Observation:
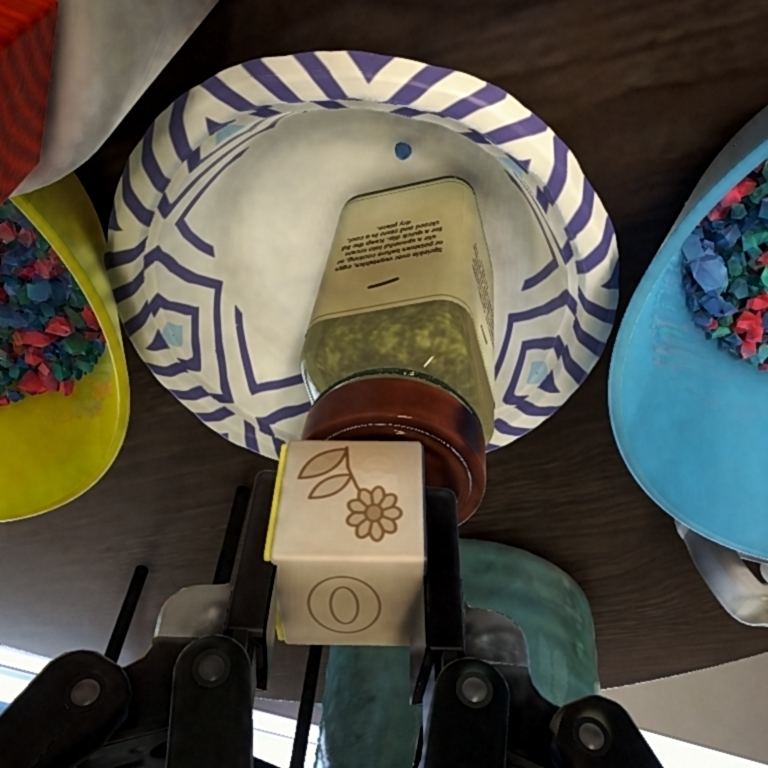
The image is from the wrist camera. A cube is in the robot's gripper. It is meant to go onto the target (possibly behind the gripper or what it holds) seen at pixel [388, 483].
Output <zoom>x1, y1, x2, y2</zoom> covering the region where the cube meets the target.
<zoom>120, 298, 590, 768</zoom>
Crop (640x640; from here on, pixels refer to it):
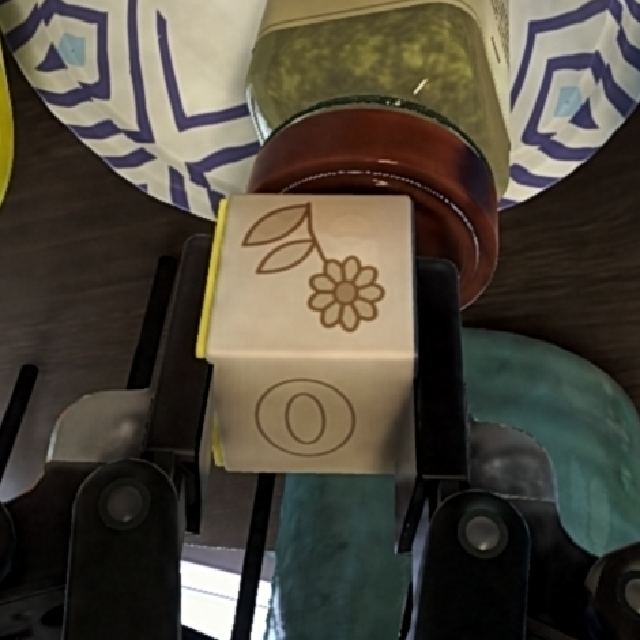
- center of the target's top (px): [365, 253]
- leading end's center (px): [320, 256]
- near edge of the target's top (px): [379, 160]
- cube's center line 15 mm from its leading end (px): [315, 332]
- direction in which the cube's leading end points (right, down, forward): [0.02, -0.66, 0.75]
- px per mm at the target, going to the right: 6.0
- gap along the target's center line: 4.3 mm
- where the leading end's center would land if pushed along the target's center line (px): [323, 236]
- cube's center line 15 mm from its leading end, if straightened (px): [308, 332]
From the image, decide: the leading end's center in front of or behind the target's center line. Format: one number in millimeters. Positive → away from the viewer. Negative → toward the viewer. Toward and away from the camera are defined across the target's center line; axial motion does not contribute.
-2.8
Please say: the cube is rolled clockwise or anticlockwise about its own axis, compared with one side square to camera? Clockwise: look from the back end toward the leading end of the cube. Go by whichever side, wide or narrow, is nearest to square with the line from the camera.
anticlockwise
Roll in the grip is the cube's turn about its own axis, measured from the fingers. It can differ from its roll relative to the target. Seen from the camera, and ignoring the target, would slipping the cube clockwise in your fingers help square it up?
Yes
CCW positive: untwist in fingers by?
-7°
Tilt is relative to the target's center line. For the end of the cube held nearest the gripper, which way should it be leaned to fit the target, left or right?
left
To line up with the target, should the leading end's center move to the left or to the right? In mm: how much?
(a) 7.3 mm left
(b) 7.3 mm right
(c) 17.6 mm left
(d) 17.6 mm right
b
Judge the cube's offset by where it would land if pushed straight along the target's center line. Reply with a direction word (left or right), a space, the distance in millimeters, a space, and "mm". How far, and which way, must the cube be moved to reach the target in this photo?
right 7.3 mm
